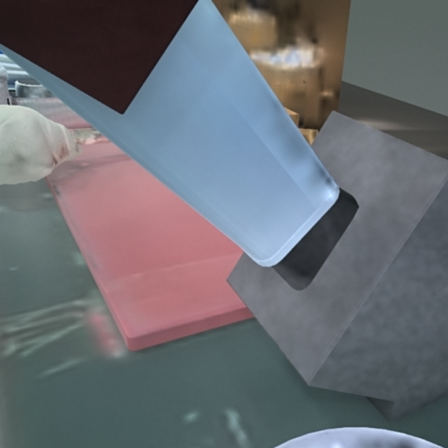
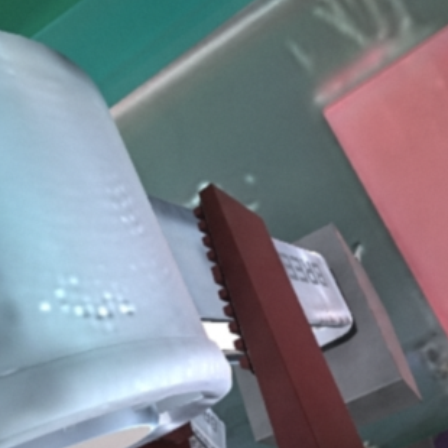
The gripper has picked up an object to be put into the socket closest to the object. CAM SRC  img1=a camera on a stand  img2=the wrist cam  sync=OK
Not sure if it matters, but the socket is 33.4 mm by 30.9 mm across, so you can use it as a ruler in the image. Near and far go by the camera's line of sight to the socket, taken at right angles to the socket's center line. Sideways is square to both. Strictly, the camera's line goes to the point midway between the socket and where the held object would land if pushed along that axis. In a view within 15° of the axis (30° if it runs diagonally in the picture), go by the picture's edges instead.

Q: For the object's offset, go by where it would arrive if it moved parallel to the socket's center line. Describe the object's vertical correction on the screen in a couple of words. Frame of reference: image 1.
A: Move it down
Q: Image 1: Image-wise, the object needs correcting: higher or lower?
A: Lower
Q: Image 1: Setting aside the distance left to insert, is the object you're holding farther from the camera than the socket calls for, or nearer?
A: Farther
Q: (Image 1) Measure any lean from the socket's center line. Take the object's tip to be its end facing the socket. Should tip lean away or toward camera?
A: toward
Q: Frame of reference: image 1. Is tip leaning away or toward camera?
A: away
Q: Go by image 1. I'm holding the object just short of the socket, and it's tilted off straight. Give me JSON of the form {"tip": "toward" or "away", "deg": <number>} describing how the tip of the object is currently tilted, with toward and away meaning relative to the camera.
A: {"tip": "away", "deg": 11}
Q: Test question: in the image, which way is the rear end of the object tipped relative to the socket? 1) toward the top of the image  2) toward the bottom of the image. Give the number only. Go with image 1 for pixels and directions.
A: 1
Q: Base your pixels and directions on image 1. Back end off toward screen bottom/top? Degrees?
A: Toward screen top, 13°
